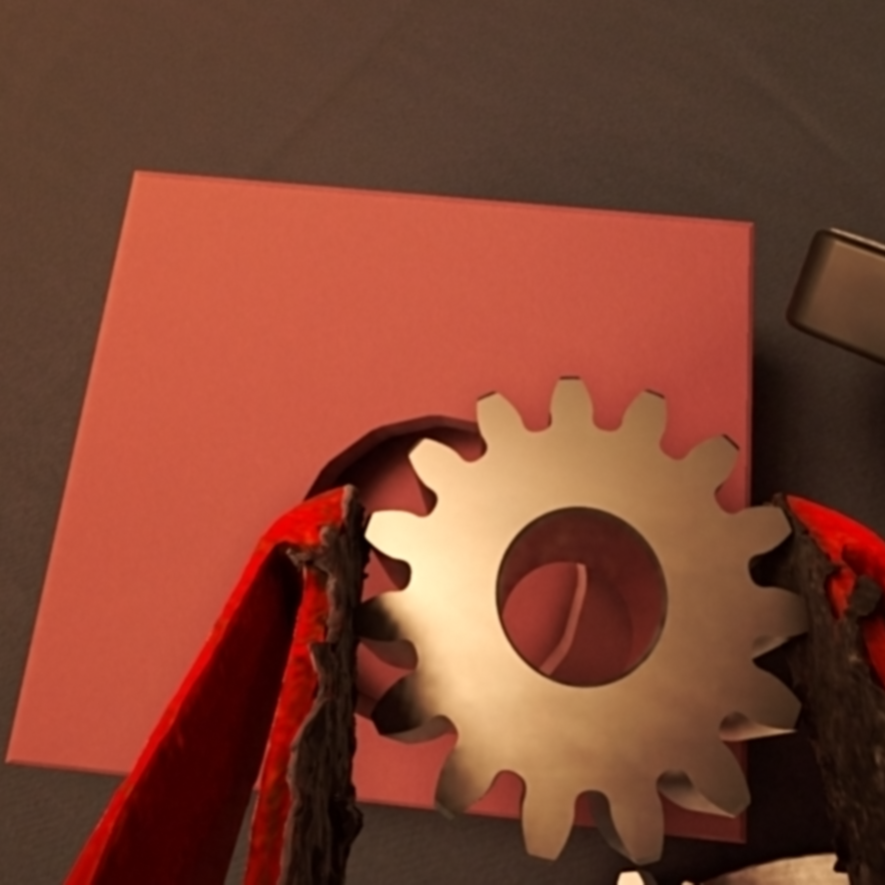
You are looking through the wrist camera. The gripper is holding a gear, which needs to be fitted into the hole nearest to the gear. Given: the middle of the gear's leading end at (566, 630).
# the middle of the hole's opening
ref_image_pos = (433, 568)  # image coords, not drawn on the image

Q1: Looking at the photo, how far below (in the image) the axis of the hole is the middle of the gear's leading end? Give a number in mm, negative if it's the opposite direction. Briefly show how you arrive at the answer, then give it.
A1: Leading end at (566, 630), hole at (433, 568)
Gap along the axis ≈ 27.9 mm
Pushed straight in, it lands at (554, 612)
Its miss has a component of 44.4 px toward the bottom of the picture
Scale that way ≈ 7.4 px/mm
Offset = 44.4 / 7.4 = 6.0 mm
Final answer: 6.0

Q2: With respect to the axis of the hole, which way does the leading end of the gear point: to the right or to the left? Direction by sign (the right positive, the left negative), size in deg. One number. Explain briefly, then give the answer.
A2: Leading end at (566, 630)
20 mm back along its center line: (577, 602)
If it were straight, that would be at (579, 650)
The difference has a component of 0.9 px to the left
At about 10.5 px/mm, that's 0.9 / 10.5 = 0.1 mm
Its back end leans asin(0.1 / 20) = 0° that way
Final answer: 0

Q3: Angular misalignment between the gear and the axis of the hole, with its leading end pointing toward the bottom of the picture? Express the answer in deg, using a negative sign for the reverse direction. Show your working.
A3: Leading end at (566, 630)
20 mm back along its center line: (577, 602)
If it were straight, that would be at (579, 650)
The difference has a component of 47.2 px toward the top of the picture
At about 11.26 px/mm, that's 47.2 / 11.26 = 4.2 mm
Its back end leans asin(4.2 / 20) = 12° that way, so its leading end points toward the bottom of the picture
Final answer: 12
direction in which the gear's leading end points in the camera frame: [0.02, 0.49, 0.87]
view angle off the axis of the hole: 4 degrees
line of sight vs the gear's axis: 8 degrees
